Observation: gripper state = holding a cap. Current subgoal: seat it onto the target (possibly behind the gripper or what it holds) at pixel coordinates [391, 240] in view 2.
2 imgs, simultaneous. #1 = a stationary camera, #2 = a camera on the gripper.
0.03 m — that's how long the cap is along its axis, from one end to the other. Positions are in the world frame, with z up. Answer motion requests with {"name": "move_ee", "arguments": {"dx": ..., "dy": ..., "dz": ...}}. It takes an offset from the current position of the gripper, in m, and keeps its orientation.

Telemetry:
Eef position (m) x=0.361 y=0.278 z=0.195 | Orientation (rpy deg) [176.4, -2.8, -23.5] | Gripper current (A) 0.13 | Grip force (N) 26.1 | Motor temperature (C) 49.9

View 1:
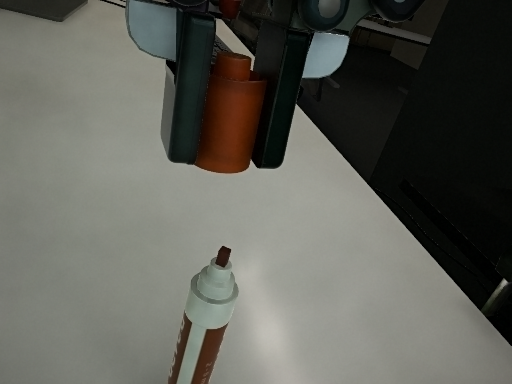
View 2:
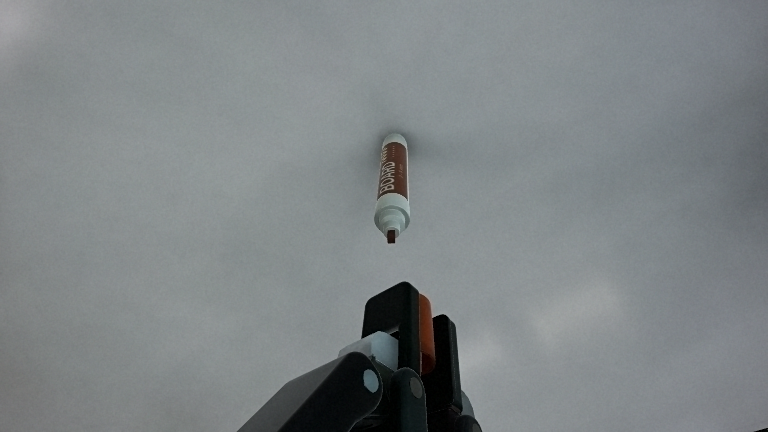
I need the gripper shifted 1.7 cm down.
{"name": "move_ee", "arguments": {"dx": 0.000, "dy": 0.000, "dz": -0.017}}
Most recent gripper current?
0.13 A
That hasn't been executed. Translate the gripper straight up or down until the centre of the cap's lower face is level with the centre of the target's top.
{"name": "move_ee", "arguments": {"dx": 0.000, "dy": 0.000, "dz": -0.034}}
